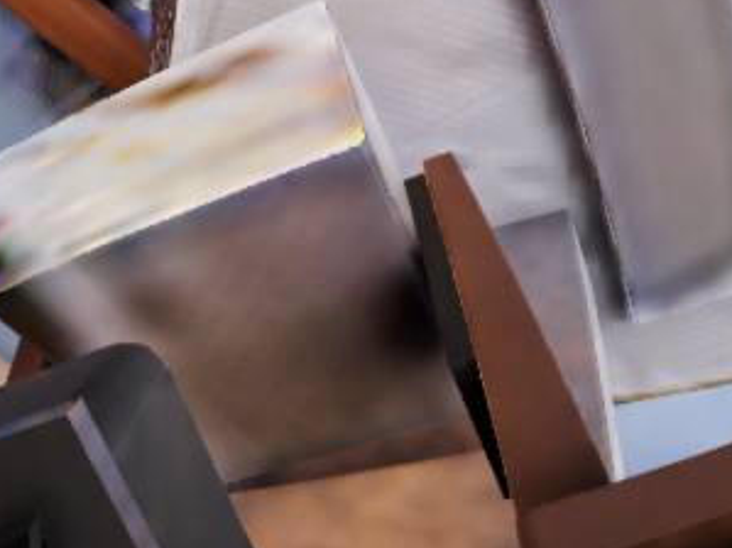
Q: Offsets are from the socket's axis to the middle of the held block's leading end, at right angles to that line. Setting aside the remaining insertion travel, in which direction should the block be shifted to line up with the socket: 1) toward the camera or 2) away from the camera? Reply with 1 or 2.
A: 1
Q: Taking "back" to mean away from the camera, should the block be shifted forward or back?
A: forward
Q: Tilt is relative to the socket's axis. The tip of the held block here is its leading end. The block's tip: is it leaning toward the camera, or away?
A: away
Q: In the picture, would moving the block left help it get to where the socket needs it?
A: No
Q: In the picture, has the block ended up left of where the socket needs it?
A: Yes
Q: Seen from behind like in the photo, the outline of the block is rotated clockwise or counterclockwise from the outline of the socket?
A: counterclockwise
